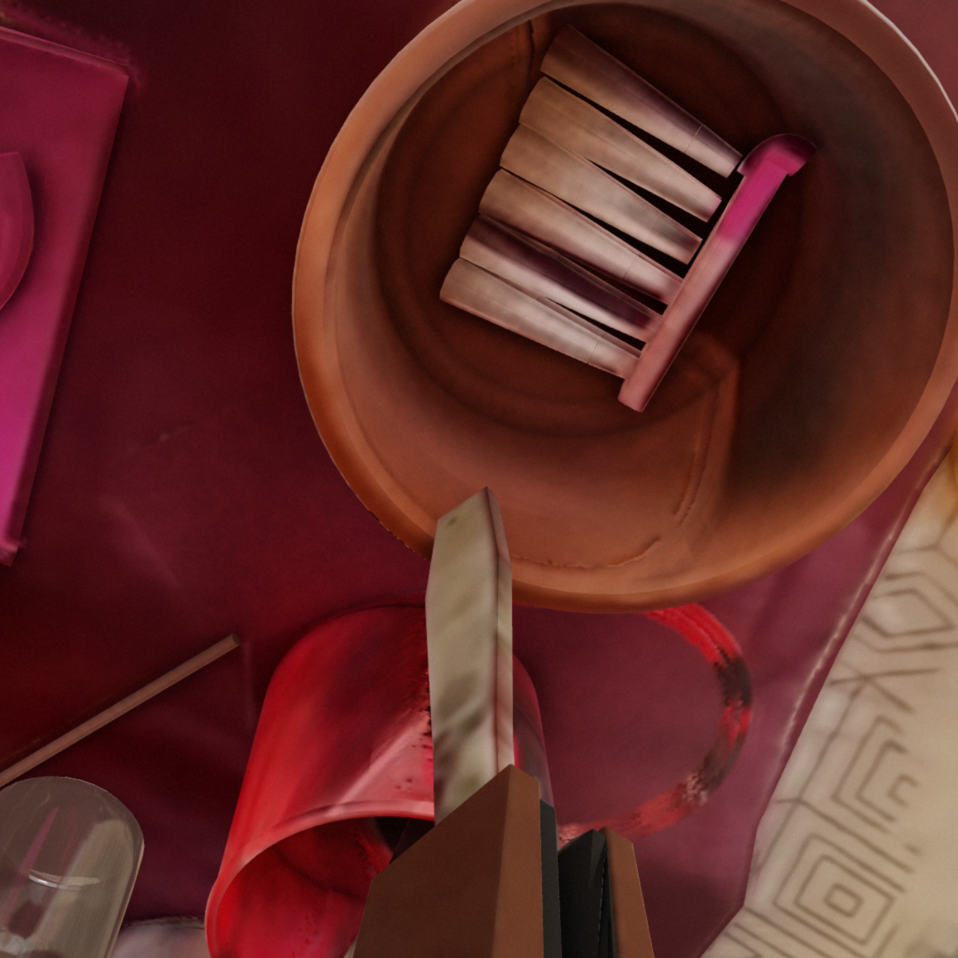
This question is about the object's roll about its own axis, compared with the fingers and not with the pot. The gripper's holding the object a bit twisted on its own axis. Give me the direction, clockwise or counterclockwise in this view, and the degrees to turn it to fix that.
Counterclockwise, 12.1°
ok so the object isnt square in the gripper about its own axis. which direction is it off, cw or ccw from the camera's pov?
cw
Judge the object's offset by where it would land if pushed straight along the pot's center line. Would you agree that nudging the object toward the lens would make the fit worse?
No
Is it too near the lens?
No
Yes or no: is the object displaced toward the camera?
No
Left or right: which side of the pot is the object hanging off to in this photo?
left
